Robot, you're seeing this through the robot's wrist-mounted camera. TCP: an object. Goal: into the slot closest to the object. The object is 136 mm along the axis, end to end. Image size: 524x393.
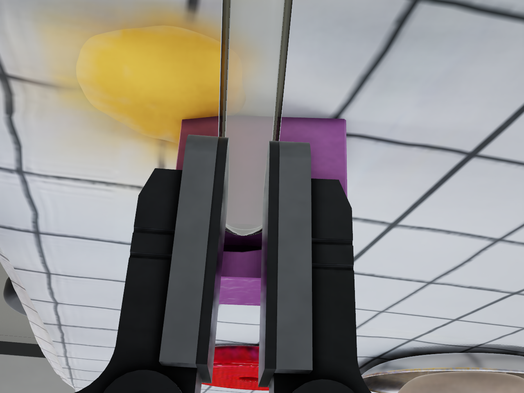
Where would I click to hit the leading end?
[242, 234]
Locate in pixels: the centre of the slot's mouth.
[233, 237]
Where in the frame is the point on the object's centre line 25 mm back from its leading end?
[247, 154]
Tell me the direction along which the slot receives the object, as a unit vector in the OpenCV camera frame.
[0.01, 0.44, 0.90]
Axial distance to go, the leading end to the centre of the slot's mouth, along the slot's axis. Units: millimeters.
2.5 mm
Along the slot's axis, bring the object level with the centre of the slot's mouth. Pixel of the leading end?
[243, 239]
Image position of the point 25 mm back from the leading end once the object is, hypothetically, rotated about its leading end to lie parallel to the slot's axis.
[236, 179]
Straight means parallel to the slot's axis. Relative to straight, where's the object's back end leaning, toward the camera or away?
It's leaning away from the camera.
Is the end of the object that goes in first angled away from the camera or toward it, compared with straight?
toward
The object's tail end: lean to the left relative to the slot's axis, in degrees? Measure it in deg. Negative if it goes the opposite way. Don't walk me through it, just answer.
-5.8
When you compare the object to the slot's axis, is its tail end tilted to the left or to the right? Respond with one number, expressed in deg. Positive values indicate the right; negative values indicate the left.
5.8
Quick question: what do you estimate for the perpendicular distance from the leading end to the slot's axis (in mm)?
2.1
